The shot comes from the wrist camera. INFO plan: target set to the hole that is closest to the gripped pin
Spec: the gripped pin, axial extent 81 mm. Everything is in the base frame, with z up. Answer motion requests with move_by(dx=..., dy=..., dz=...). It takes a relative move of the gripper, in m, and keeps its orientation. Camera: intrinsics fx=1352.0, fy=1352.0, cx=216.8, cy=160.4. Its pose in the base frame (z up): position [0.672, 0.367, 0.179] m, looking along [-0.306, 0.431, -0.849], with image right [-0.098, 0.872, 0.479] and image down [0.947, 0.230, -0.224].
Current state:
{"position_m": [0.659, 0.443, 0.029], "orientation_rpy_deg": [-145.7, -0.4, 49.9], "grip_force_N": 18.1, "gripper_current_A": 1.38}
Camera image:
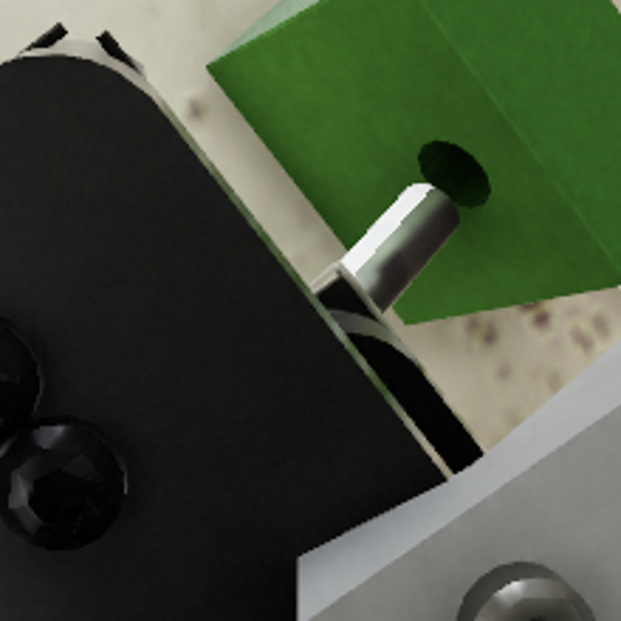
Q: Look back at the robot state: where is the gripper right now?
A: [0.659, 0.443, 0.029]
